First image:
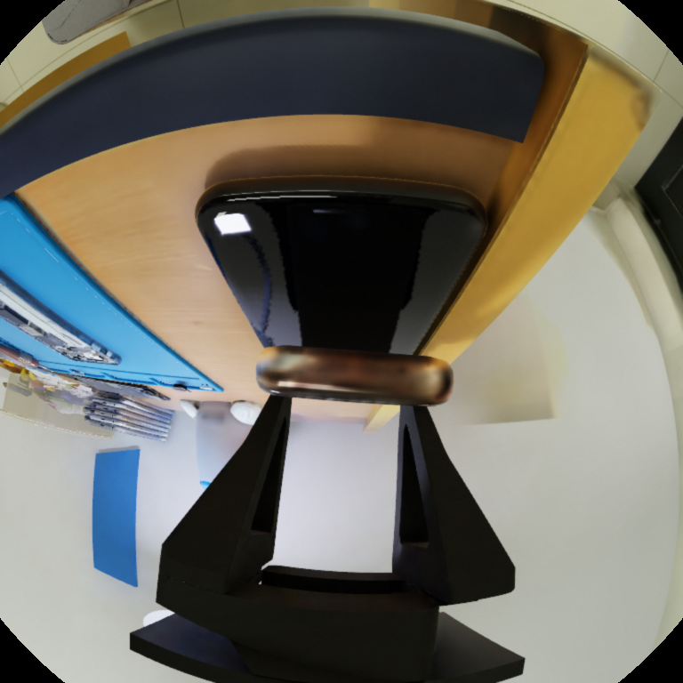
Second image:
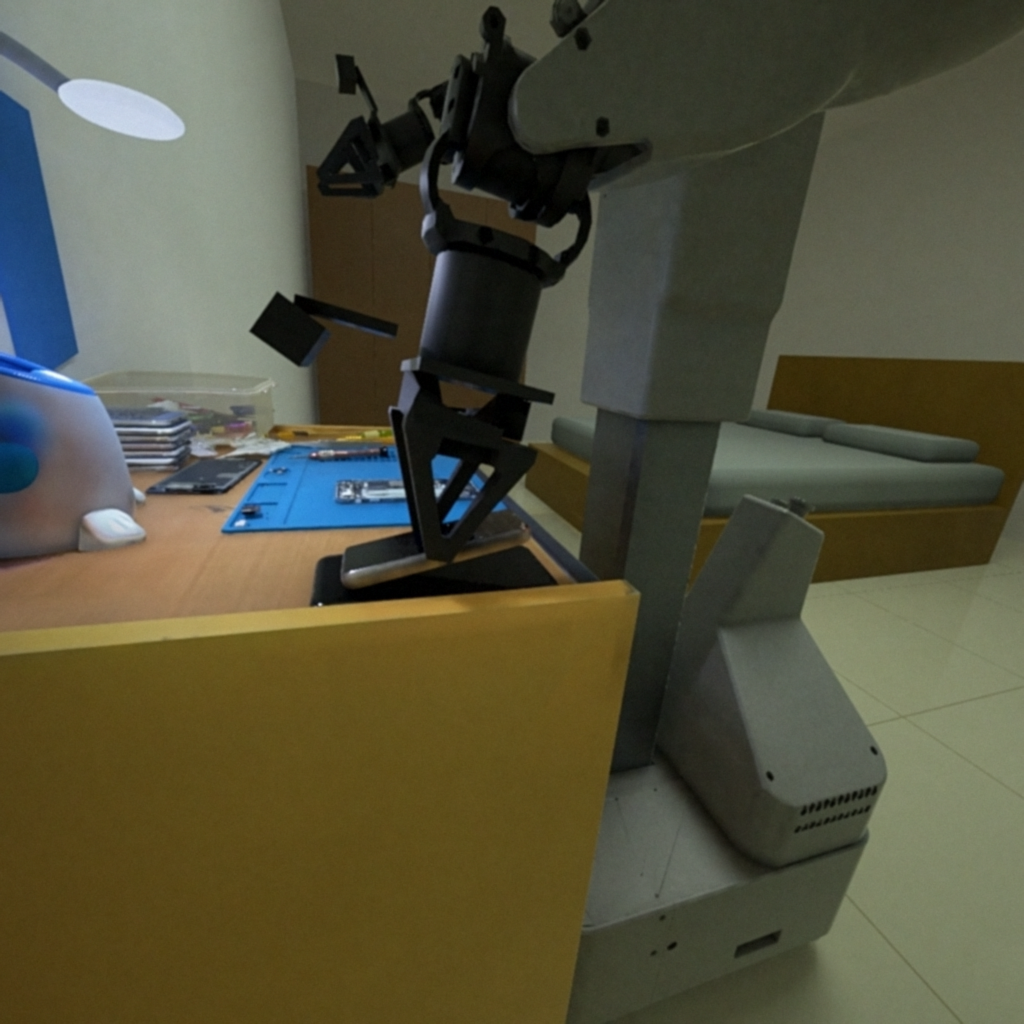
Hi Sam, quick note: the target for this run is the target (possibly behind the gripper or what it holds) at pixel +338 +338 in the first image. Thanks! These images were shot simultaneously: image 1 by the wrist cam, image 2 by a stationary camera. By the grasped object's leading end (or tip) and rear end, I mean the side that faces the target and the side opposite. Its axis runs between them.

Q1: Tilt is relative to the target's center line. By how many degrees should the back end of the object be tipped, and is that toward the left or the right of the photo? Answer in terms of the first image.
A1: 3°, toward the right.
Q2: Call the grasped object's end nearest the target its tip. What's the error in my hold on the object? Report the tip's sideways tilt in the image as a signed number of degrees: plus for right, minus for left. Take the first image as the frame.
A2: 3°
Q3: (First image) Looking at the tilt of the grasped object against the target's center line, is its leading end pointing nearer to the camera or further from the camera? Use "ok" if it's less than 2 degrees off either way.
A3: nearer
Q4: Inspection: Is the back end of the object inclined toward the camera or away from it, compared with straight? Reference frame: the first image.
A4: The back end is inclined 13° away from the camera.
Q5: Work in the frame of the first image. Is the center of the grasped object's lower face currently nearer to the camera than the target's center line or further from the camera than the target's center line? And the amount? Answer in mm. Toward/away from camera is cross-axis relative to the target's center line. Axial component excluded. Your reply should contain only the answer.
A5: 0.1 mm nearer
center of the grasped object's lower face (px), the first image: (349, 369)
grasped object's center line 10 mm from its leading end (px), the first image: (347, 396)
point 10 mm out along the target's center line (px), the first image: (337, 362)
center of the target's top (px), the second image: (436, 569)
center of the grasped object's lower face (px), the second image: (438, 553)
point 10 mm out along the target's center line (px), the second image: (437, 554)
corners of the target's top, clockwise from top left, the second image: (317, 554), (525, 542), (563, 585), (309, 608)
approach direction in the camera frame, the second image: [-0.07, 0.95, 0.31]
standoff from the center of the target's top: 12.9 mm
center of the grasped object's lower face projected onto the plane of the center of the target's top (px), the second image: (438, 572)
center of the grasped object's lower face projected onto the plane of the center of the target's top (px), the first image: (349, 338)
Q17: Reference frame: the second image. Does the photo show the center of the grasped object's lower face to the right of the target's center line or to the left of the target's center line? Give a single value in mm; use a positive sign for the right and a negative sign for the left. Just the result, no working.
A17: 0.9
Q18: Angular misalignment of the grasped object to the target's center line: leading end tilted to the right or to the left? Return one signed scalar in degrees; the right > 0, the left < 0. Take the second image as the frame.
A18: 13
